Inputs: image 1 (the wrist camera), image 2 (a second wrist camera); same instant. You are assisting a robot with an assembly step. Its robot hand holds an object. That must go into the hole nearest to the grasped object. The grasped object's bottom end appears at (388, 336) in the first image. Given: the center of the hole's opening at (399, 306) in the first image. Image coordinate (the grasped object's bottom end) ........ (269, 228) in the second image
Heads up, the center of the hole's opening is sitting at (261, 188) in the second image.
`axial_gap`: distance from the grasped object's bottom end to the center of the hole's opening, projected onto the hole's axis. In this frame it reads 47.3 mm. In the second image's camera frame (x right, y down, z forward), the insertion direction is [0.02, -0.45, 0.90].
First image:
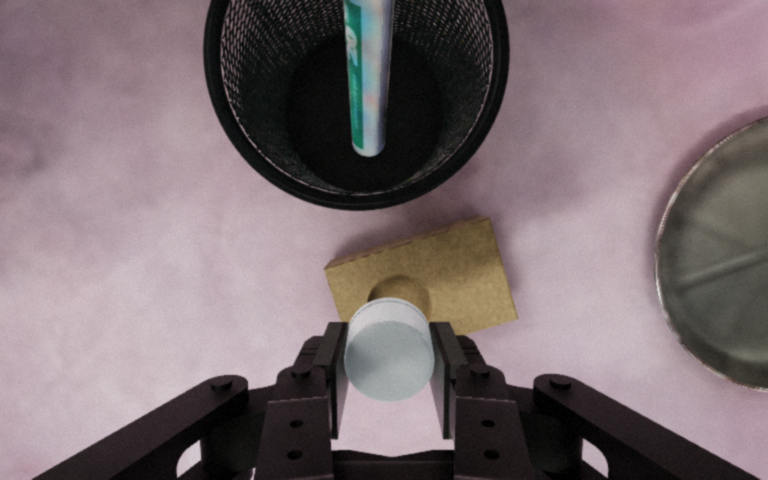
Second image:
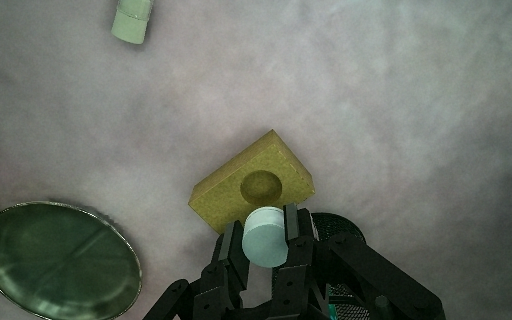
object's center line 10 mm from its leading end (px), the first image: (389, 349)
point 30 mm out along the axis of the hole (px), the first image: (401, 325)
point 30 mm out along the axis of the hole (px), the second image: (260, 212)
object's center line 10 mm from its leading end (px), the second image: (268, 237)
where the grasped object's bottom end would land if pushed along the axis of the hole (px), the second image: (268, 188)
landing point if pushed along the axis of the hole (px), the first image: (388, 303)
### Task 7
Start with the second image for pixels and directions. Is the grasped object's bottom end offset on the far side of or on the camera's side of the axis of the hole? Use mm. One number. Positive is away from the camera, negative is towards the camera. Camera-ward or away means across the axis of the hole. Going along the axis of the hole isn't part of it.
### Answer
-0.4
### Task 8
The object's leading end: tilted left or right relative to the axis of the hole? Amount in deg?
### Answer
3 degrees right
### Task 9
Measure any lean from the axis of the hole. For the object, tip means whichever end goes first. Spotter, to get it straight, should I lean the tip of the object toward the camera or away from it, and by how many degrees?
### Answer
Toward the camera, 7°
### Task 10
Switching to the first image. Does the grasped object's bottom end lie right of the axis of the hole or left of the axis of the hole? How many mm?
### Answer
5.2 mm left
